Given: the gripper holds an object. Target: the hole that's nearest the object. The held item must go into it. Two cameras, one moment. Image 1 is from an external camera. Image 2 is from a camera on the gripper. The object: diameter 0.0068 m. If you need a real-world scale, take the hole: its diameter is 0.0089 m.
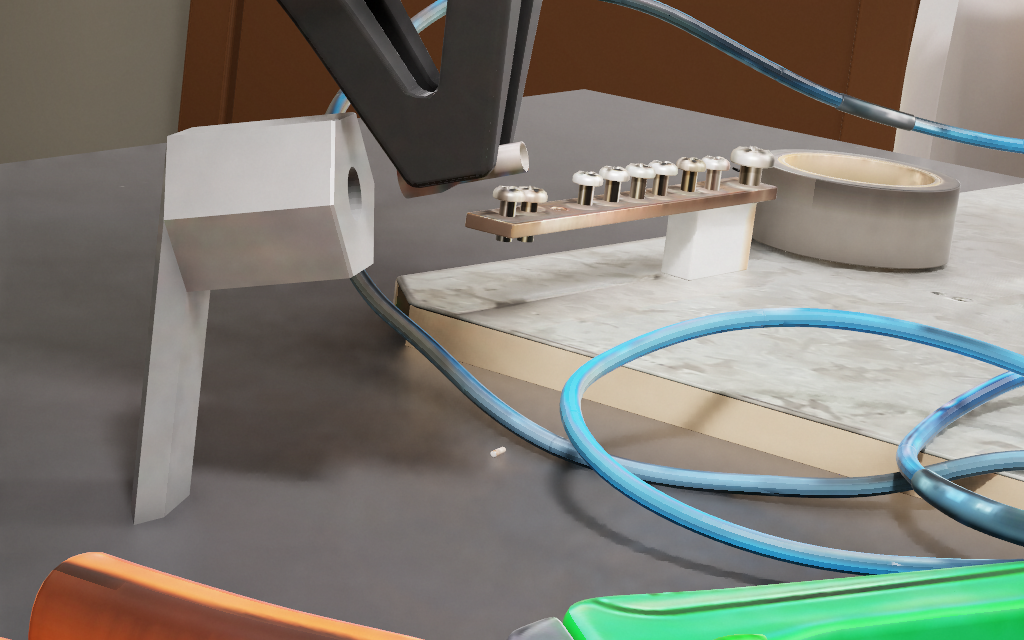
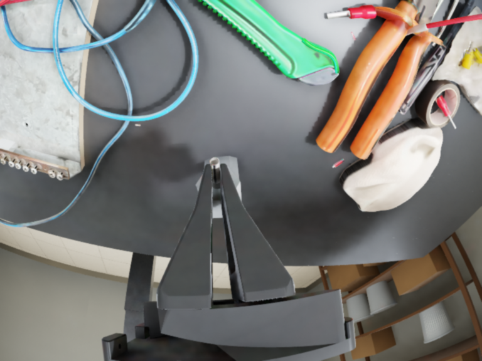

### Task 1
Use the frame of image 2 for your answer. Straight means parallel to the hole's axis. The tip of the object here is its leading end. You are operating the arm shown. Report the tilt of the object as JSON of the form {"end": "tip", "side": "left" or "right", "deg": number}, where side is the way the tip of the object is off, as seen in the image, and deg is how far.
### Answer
{"end": "tip", "side": "left", "deg": 3}
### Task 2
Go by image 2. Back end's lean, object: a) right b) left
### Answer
a
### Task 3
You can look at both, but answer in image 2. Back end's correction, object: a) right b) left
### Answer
b
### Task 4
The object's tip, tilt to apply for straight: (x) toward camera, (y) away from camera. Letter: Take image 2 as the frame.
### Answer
x
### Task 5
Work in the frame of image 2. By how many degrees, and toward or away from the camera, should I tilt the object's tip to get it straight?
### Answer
6 degrees, toward the camera.
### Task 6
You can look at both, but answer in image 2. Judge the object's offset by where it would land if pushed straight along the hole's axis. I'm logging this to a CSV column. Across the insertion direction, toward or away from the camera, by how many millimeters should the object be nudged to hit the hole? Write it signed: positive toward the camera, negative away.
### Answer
-2
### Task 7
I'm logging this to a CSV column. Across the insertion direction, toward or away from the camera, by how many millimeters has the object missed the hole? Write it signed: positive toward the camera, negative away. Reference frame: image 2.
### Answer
2
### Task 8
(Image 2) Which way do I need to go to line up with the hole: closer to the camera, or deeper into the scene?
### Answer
Deeper into the scene.
